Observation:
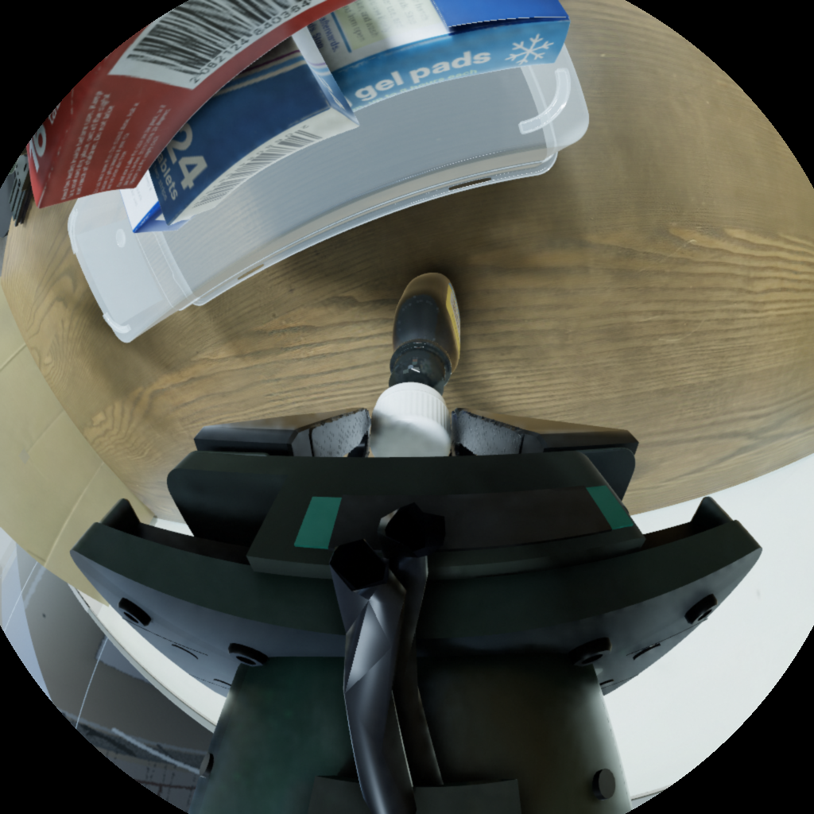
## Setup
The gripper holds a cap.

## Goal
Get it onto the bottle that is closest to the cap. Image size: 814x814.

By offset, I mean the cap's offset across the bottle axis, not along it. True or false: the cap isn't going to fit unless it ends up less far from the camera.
True
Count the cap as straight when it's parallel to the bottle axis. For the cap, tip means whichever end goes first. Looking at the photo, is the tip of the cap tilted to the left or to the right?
To the left.
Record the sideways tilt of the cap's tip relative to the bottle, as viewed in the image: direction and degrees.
Left, 7.4°
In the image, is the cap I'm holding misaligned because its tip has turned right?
No
